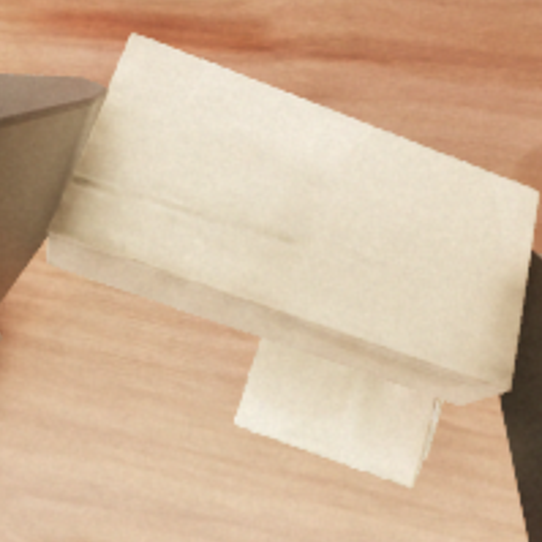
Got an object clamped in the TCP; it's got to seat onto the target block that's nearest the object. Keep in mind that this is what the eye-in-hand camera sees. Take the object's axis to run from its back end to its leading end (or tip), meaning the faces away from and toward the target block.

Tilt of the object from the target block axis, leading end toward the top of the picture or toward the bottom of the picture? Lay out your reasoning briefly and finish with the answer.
Leading end at (288, 242)
10 mm back along its center line: (309, 219)
If it were straight, that would be at (272, 233)
The difference has a component of 14.5 px toward the top of the picture
At about 7.52 px/mm, that's 14.5 / 7.52 = 1.9 mm
Its back end leans asin(1.9 / 10) = 11° that way, so its leading end points toward the bottom of the picture
So: down

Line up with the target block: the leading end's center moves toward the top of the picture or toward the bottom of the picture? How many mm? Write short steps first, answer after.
Leading end at (288, 242), target block at (346, 364)
Gap along the axis ≈ 16.8 mm
Pushed straight on, it lands at (310, 253)
Its miss has a component of 111.1 px toward the top of the picture
Scale that way ≈ 6.33 px/mm
Offset = 111.1 / 6.33 = 17.6 mm
So: down, 17.6 mm

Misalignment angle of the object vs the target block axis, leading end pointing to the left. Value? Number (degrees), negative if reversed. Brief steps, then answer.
Leading end at (288, 242)
10 mm back along its center line: (309, 219)
If it were straight, that would be at (272, 233)
The difference has a component of 34.4 px to the right
At about 7.41 px/mm, that's 34.4 / 7.41 = 4.6 mm
Its back end leans asin(4.6 / 10) = 27° that way, so its leading end points to the left
So: +27
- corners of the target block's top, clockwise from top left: (282, 247), (465, 299), (415, 491), (230, 428)
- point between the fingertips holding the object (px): (300, 205)
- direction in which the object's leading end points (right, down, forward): [-0.28, 0.36, 0.89]
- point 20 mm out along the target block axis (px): (325, 369)
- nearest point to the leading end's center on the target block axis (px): (328, 368)
